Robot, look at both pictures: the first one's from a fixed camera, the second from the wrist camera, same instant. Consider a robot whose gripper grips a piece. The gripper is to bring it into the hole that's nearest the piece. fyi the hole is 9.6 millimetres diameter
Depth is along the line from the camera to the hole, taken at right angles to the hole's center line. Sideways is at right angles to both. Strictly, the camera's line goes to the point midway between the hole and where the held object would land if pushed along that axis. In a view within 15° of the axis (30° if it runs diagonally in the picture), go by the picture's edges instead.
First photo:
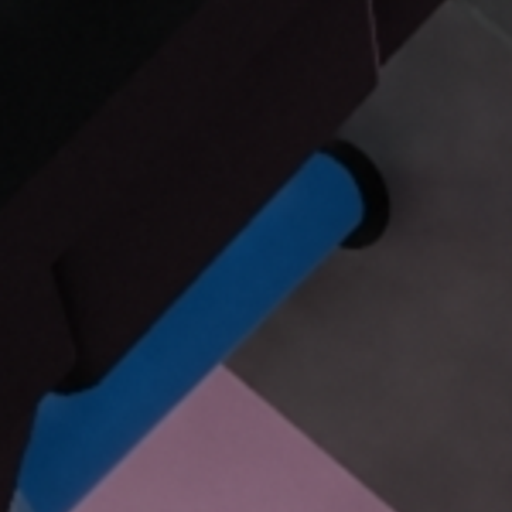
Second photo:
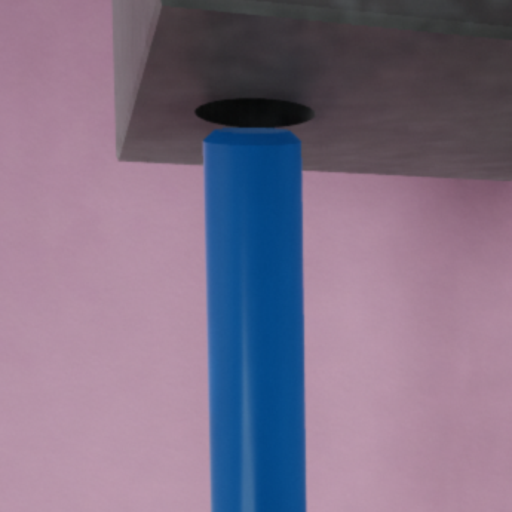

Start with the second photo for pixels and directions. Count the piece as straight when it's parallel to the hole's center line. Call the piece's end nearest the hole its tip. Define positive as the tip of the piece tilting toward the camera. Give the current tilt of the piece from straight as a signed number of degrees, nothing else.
17
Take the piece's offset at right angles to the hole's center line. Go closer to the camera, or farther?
Farther.
